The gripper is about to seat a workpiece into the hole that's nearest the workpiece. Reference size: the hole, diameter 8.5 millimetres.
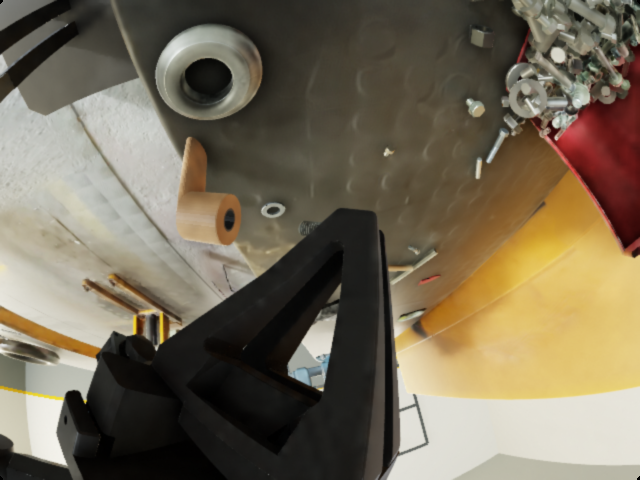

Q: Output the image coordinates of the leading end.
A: x=302, y=228

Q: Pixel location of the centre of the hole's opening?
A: x=229, y=220

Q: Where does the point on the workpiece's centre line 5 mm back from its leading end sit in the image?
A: x=312, y=229

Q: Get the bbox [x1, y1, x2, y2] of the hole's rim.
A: [224, 210, 234, 229]

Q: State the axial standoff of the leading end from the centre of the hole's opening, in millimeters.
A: 34 mm

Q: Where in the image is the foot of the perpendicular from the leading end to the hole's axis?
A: x=304, y=228

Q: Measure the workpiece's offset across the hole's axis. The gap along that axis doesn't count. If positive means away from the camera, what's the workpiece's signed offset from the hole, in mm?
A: -3 mm

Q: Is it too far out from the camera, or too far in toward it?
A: Too far in toward the camera, 3 mm.

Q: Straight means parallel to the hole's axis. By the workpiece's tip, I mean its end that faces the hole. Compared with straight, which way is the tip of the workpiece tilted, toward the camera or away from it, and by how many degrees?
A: Away from the camera, 22°

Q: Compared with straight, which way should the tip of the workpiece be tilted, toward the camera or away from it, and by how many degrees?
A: Toward the camera, 22°
